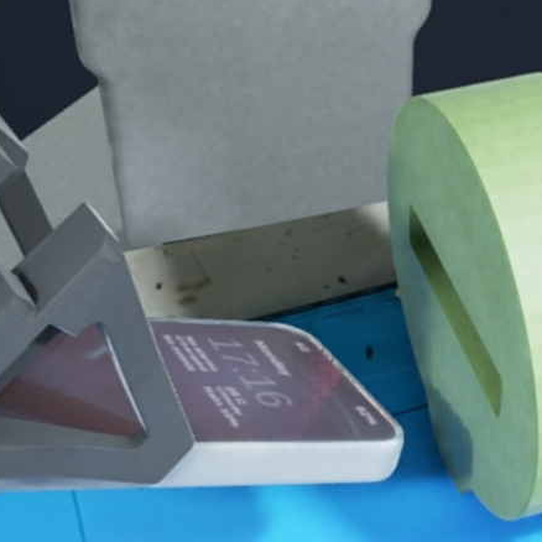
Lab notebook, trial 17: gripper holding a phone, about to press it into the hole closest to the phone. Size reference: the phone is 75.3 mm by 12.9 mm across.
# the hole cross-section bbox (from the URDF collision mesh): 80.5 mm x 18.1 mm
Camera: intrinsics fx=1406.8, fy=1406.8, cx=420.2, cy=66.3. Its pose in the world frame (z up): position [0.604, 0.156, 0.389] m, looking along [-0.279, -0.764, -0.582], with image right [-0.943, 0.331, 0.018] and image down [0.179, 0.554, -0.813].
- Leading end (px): [353, 397]
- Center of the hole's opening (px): [451, 305]
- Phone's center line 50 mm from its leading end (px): [205, 395]
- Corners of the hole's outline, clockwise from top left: [409, 200], [502, 380], [499, 423], [408, 241]
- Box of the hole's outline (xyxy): [408, 200, 502, 423]
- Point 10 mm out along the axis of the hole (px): [421, 313]
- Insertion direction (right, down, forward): [0.94, -0.18, 0.28]
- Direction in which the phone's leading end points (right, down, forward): [0.81, 0.15, 0.57]
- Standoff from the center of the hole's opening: 34.3 mm
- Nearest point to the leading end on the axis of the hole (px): [344, 331]
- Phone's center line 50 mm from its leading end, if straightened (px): [190, 439]
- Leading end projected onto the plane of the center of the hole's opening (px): [459, 370]
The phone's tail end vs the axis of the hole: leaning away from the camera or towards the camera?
Towards
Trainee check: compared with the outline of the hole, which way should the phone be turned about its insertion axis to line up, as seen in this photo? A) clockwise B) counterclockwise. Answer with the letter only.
A
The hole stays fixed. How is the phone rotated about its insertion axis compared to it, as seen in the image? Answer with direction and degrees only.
counterclockwise 15.8 degrees
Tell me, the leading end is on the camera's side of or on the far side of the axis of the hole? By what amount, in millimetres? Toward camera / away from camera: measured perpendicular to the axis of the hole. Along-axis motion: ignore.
Far side, 9.8 mm
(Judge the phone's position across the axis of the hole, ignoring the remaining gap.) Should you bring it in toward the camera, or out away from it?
In toward the camera
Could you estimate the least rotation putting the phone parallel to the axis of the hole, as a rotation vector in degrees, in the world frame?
[0, 26, -5]
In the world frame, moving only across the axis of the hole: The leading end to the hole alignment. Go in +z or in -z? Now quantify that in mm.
+z, 20.3 mm
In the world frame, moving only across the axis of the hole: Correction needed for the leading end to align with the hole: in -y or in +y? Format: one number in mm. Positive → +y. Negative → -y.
-8.2
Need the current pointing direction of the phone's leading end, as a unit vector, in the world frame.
[-0.90, -0.08, -0.43]
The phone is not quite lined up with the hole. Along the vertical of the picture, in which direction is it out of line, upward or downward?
Downward
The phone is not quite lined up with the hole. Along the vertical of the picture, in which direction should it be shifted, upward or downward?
Upward
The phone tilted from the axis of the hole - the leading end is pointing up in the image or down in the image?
Down
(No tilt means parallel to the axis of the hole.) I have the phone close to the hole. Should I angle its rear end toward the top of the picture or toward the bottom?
Bottom
